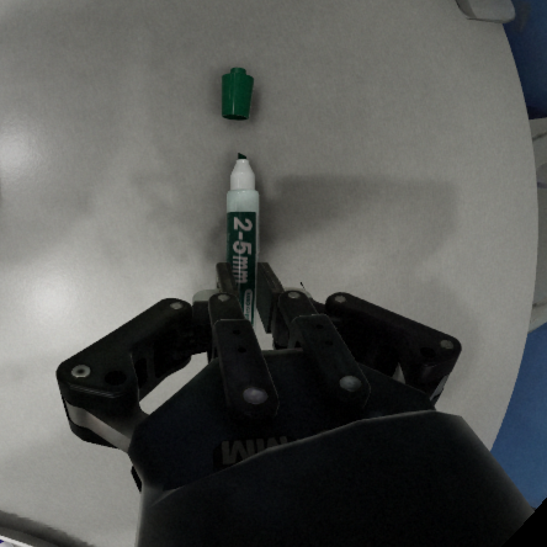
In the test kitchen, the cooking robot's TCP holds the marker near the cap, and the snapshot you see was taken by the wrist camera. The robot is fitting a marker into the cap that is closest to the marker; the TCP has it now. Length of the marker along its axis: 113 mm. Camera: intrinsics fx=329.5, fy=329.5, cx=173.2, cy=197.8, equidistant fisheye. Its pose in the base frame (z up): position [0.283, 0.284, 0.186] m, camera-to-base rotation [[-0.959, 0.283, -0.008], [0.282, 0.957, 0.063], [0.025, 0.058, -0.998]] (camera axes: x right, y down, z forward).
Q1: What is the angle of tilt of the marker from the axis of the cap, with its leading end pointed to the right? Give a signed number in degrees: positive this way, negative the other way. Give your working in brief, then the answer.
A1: Leading end at (240, 152)
50 mm back along its center line: (240, 244)
If it were straight, that would be at (231, 242)
The difference has a component of 9.2 px to the right
At about 1.83 px/mm, that's 9.2 / 1.83 = 5.0 mm
Its rear end leans asin(5.0 / 50) = 6° that way, so its leading end points to the left
=> -6
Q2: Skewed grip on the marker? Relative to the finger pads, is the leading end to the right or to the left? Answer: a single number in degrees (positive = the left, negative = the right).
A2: -1
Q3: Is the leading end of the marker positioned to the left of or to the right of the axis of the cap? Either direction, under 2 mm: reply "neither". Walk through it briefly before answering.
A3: Leading end at (240, 152), cap at (235, 117)
Gap along the axis ≈ 19.0 mm
Pushed straight in, it lands at (243, 118)
Its miss has a component of 8.2 px to the right
Scale that way ≈ 1.8 px/mm
Offset = 8.2 / 1.8 = 4.6 mm
=> right
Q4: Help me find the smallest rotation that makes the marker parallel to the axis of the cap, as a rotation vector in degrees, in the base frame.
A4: [-10, 4, -4]
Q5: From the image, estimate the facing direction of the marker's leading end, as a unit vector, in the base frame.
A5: [-0.31, -0.93, -0.19]
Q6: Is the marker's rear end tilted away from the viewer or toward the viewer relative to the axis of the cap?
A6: toward
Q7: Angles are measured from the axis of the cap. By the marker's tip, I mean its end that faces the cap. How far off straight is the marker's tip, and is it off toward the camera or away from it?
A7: 10°, away from the camera
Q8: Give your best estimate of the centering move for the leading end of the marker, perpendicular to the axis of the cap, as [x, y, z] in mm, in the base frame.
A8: [4.5, -1.8, 1.0]
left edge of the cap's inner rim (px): (222, 116)
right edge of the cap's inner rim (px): (247, 118)
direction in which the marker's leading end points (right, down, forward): [0.03, -0.99, 0.14]
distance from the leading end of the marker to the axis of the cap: 5.0 mm
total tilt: 12°
